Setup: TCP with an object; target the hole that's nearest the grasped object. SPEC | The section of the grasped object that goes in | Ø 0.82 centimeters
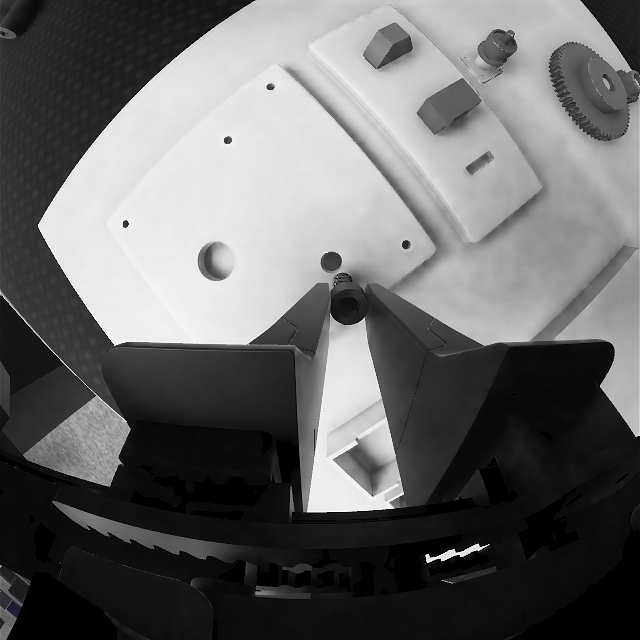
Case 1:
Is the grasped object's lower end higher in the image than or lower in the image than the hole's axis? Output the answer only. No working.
lower
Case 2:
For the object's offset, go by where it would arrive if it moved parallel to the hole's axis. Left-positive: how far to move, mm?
4.3 mm
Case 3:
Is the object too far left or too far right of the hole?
right
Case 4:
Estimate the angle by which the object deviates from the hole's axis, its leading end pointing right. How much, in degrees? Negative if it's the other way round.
-3
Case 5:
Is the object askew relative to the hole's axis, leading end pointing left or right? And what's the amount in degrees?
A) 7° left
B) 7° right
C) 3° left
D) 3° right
C
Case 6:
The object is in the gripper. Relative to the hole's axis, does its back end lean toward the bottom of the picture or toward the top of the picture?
down
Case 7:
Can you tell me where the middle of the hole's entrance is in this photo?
(331, 262)
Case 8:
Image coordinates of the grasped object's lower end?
(342, 281)
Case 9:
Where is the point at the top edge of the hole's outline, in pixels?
(331, 251)
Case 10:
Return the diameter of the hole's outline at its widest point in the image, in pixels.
22
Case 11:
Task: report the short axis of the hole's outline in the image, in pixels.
22
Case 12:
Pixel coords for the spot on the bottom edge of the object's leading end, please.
(342, 291)
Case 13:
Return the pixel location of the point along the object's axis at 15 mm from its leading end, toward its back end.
(345, 294)
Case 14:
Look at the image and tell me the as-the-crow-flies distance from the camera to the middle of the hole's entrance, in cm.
13.0 cm
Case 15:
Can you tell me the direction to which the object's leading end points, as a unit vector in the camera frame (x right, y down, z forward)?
[-0.02, -0.41, 0.91]
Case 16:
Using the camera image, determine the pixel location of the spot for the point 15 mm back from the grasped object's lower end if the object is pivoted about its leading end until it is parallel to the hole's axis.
(344, 287)
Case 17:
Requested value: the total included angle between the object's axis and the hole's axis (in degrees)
10
